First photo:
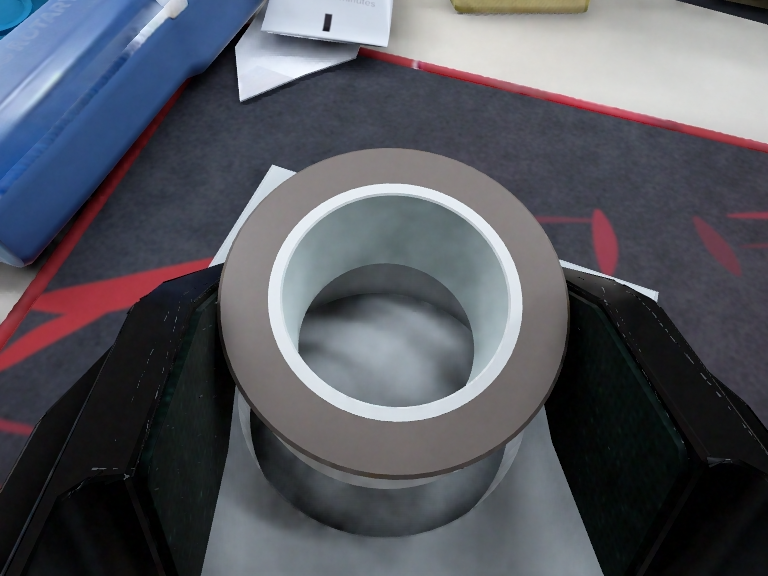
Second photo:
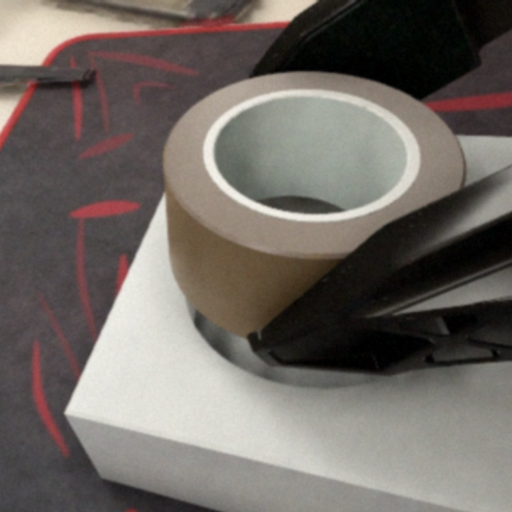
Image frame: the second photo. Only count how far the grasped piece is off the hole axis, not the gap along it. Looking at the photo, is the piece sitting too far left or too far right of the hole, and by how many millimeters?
Too far left, 4.0 mm
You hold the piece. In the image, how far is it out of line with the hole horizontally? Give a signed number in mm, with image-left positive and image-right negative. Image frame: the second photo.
+4.0 mm
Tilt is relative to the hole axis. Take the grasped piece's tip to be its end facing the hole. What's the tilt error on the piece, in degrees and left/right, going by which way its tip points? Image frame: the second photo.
7.3° left
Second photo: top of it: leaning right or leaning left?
right
